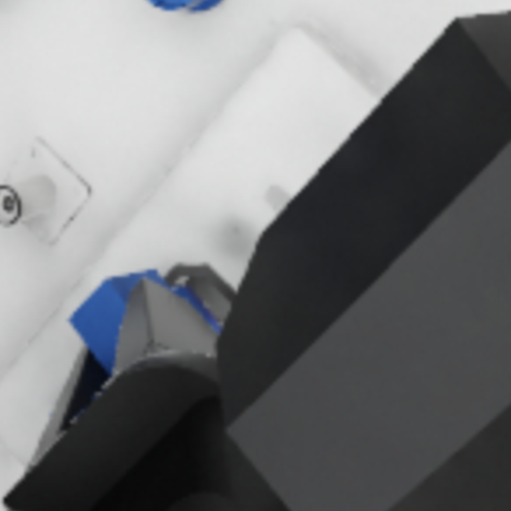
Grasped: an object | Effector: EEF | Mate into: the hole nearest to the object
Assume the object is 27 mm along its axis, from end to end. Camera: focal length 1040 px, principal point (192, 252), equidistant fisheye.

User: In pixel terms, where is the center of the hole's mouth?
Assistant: (209, 313)
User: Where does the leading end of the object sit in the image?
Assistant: (196, 322)
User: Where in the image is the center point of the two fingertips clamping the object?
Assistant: (136, 329)
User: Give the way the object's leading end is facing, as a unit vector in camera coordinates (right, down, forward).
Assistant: [0.50, -0.09, 0.86]
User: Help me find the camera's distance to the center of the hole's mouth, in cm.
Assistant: 20.7 cm
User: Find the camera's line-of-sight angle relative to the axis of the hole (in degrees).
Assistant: 27
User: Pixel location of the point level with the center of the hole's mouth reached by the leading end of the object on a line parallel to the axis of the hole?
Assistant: (202, 317)
